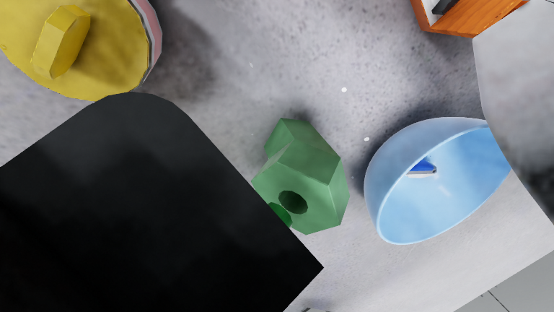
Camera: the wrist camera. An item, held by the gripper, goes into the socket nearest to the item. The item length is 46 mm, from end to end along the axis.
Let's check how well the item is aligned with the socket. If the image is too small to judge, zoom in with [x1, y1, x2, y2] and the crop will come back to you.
[230, 150, 330, 250]
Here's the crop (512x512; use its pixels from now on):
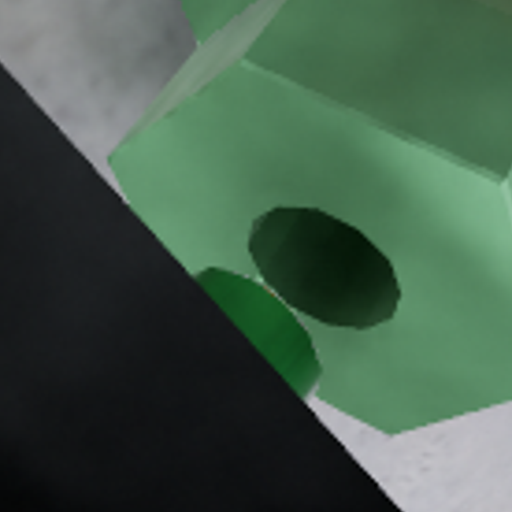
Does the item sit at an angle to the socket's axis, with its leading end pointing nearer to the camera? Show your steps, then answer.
Leading end at x=259, y=325
10 mm back along its center line: x=198, y=395
If it were straight, that would be at x=213, y=402
The difference has a component of 4.6 px further from the camera
At about 5.24 px/mm, that's 4.6 / 5.24 = 0.9 mm
Its back end leans asin(0.9 / 10) = 5° that way, so its leading end points nearer to the camera
So: Yes
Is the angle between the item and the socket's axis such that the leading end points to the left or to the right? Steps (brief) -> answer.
Leading end at x=259, y=325
10 mm back along its center line: x=198, y=395
If it were straight, that would be at x=213, y=402
The difference has a component of 17.2 px to the left
At about 10.52 px/mm, that's 17.2 / 10.52 = 1.6 mm
Its back end leans asin(1.6 / 10) = 9° that way, so its leading end points to the right
So: Right
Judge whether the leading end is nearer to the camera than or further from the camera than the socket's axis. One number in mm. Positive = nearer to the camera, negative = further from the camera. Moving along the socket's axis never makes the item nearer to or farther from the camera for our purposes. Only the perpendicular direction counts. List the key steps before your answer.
Leading end at x=259, y=325, socket at x=322, y=269
Gap along the axis ≈ 18.4 mm
Pushed straight in, it lands at x=331, y=204
Its miss has a component of 60.1 px nearer to the camera
Scale that way ≈ 5.39 px/mm
Offset = 60.1 / 5.39 = 11.2 mm
So: 11.2
